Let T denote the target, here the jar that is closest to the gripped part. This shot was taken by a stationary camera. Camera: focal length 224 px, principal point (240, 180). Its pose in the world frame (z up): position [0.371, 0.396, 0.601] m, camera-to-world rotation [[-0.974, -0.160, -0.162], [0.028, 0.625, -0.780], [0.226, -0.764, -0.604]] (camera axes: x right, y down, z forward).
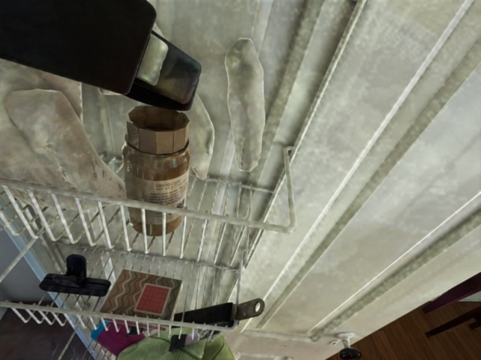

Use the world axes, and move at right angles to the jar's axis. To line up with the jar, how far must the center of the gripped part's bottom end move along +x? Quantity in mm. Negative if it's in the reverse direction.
-2
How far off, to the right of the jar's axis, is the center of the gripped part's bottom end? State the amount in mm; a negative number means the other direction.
-2
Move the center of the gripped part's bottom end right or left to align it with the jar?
Right
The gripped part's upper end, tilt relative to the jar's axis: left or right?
Right
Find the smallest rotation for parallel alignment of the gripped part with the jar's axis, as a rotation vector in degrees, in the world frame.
[-10, 7, 0]
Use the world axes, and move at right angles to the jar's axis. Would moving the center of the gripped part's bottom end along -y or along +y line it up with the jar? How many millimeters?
-y, 2 mm
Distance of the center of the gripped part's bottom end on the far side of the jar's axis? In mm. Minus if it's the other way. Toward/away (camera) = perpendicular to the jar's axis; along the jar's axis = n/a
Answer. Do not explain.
-2
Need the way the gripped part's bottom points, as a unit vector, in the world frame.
[0.12, 0.18, -0.98]
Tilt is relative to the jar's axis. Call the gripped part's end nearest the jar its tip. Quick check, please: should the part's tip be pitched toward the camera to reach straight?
No
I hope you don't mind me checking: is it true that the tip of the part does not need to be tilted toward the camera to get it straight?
Yes
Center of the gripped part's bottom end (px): (154, 96)
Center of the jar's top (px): (158, 116)
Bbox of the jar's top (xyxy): [124, 104, 188, 131]
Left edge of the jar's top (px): (124, 113)
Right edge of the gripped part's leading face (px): (191, 107)
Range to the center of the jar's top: 15.9 cm
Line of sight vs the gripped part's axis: 78°
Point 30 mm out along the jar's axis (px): (158, 67)
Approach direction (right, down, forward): [-0.23, 0.76, 0.60]
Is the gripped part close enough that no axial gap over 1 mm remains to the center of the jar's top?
No
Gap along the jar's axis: 13 mm
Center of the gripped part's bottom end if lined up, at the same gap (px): (158, 96)
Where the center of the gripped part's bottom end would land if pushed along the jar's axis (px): (154, 117)
